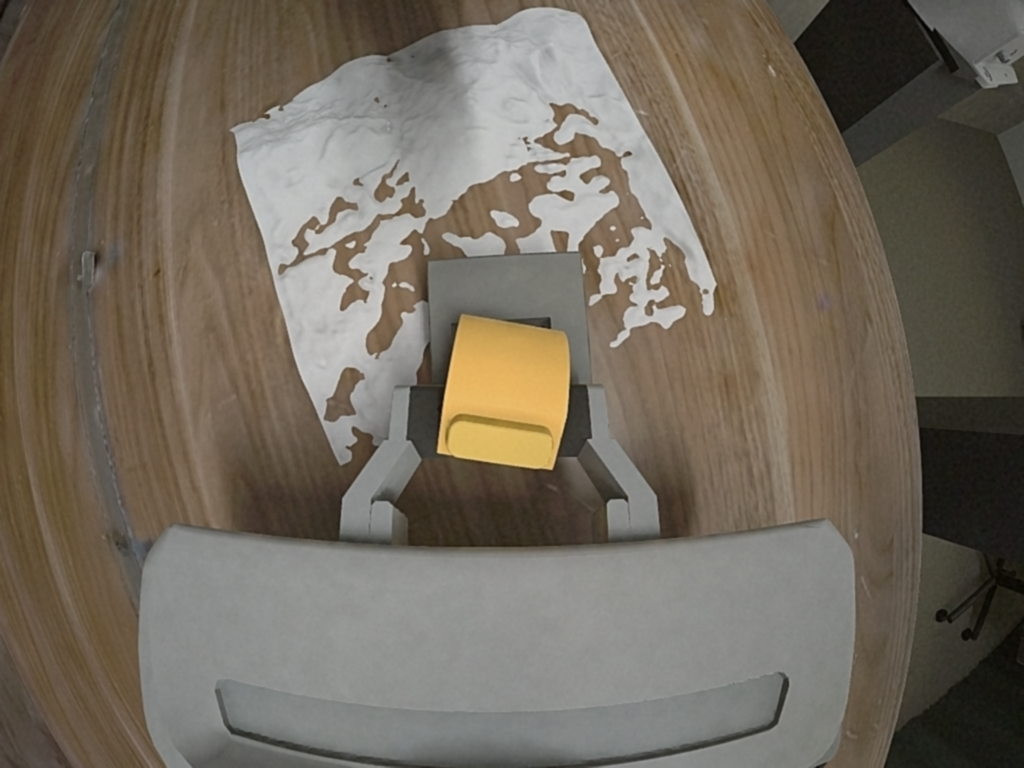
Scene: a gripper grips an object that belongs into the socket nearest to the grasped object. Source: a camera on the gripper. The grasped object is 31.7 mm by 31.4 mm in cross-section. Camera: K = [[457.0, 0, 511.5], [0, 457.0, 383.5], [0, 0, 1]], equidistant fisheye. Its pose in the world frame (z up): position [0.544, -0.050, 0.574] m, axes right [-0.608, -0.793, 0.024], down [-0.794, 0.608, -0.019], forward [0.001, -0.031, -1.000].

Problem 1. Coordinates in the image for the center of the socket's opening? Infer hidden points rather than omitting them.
(503, 369)

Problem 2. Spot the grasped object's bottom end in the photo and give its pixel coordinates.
(503, 370)

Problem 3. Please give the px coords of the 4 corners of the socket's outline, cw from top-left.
(450, 323), (550, 316), (557, 415), (456, 422)

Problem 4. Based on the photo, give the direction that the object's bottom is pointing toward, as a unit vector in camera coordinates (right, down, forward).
[-0.03, -0.37, 0.93]

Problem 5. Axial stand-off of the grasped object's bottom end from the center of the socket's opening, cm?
Can't tell exactly when looking along the axis: about 0.00 to 1.40 cm. A look from the side would help.

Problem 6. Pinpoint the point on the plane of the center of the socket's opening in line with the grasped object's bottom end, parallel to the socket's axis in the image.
(503, 371)

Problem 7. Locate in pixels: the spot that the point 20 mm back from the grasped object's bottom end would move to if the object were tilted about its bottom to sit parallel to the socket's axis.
(504, 367)

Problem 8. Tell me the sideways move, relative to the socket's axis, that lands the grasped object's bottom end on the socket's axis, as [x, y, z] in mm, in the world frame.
[0.7, -0.5, 0.0]

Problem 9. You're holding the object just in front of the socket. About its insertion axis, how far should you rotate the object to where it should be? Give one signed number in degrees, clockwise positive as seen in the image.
-14°

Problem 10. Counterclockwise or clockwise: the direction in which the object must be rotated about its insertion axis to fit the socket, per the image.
counterclockwise

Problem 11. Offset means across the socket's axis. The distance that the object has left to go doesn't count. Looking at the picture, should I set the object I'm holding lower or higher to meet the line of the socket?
higher

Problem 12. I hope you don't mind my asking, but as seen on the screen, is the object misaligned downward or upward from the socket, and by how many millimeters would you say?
Downward, 0.9 mm

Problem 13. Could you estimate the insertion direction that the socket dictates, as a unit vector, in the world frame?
[0.00, 0.00, -1.00]

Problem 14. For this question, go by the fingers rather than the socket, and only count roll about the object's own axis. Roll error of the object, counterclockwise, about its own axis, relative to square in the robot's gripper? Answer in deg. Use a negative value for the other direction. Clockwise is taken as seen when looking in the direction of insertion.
-10

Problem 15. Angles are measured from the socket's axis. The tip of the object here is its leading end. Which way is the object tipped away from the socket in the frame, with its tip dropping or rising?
rising

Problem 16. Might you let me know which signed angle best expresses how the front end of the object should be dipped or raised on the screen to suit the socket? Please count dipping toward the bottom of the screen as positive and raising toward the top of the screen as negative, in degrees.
+23°
